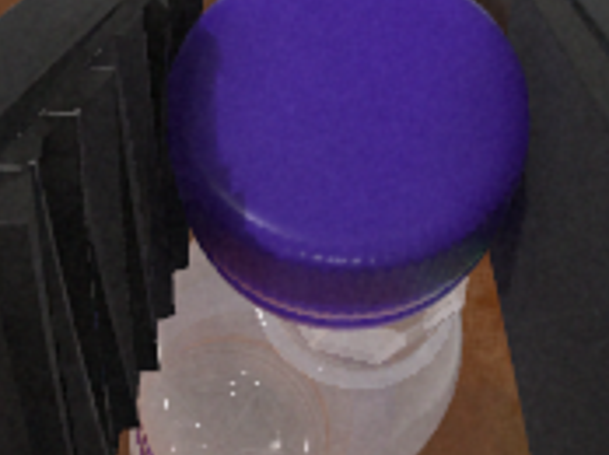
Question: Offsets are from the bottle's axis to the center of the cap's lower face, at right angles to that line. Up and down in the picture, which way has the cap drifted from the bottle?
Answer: Down
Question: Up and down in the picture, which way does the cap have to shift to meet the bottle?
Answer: Up
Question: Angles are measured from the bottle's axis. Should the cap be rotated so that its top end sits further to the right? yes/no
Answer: yes
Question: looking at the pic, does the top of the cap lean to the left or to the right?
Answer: left
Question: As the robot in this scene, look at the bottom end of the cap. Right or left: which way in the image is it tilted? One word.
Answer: right
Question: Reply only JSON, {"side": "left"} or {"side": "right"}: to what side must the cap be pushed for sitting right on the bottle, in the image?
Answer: {"side": "right"}
